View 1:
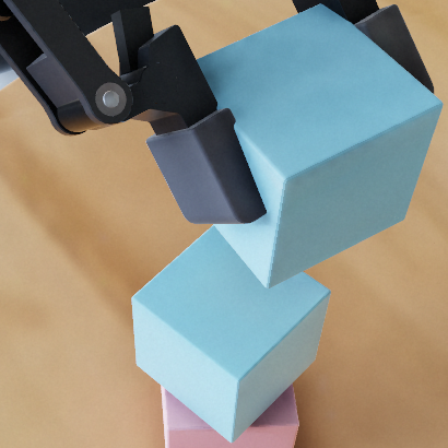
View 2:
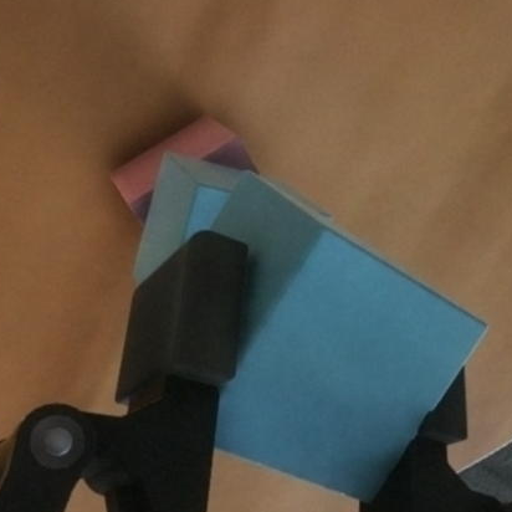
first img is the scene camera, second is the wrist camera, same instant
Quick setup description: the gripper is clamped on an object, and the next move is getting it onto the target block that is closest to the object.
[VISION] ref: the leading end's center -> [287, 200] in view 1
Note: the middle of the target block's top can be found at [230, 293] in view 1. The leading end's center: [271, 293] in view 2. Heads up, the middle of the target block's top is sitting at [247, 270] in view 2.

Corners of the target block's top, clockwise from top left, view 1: [129, 297], [222, 214], [333, 289], [239, 383]
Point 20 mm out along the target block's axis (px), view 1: [234, 238]
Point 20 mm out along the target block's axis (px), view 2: [282, 308]
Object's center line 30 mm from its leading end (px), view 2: [349, 380]
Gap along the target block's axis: 29.5 mm
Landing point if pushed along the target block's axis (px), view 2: [221, 237]
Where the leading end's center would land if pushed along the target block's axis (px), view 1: [274, 287]
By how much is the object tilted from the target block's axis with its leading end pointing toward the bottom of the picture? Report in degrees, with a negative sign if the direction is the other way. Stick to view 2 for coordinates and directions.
1
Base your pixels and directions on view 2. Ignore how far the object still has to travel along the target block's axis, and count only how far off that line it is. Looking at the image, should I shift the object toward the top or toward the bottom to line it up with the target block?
Shift it toward the bottom of the image.
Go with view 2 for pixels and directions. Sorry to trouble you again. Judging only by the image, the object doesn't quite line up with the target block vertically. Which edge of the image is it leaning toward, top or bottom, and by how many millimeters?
Top, 7.9 mm
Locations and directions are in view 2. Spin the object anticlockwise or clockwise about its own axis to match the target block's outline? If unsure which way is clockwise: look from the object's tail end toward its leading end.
Anticlockwise
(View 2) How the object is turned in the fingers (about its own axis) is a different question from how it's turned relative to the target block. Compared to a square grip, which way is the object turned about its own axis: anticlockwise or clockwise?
Clockwise
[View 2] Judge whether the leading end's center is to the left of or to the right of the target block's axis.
Left
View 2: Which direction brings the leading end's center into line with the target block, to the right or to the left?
Right
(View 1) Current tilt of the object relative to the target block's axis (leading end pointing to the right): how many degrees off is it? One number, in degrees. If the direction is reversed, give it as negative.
-1
